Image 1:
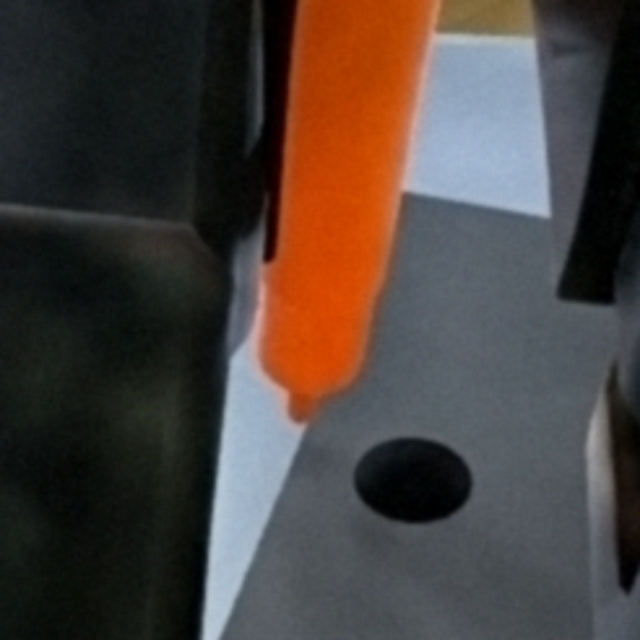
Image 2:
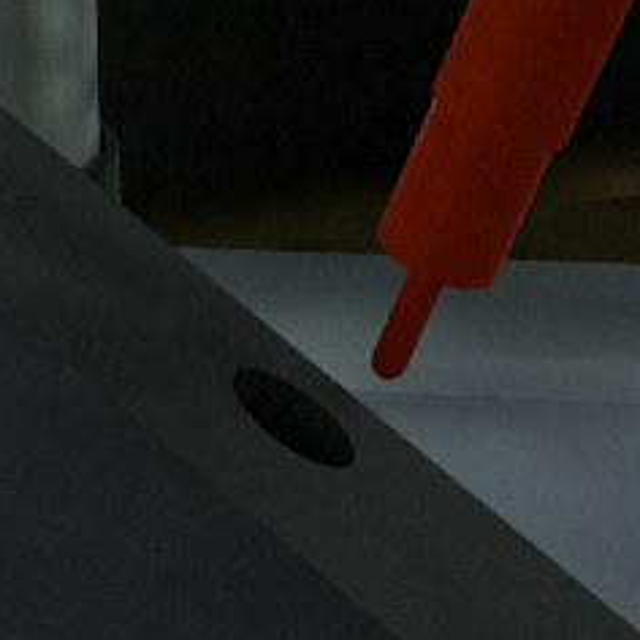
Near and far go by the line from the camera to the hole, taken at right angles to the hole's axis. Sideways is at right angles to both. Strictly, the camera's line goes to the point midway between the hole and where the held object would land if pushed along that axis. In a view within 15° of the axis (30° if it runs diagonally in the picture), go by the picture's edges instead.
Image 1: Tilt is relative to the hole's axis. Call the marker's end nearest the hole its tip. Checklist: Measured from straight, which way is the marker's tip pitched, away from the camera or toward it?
The tip is pitched 13° away from the camera.
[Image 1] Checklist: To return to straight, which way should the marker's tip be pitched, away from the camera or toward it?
The tip should be pitched 13° toward the camera.
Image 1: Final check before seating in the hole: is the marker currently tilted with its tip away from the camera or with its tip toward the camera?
It is tilted with its tip 13° away from the camera.
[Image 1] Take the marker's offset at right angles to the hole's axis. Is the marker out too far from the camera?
Yes
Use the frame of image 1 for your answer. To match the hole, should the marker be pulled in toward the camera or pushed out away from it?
Pulled in
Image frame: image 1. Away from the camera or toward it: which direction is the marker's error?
Away from the camera.
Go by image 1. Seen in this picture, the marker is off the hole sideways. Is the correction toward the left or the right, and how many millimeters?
Toward the right, 9 mm
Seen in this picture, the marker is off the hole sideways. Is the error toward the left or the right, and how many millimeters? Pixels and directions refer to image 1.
Toward the left, 9 mm
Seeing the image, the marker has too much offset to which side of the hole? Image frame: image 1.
The left
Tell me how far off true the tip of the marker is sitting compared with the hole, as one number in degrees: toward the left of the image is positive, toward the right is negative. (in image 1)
5°
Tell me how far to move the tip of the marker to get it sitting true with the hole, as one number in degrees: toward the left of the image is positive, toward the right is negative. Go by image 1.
-5°
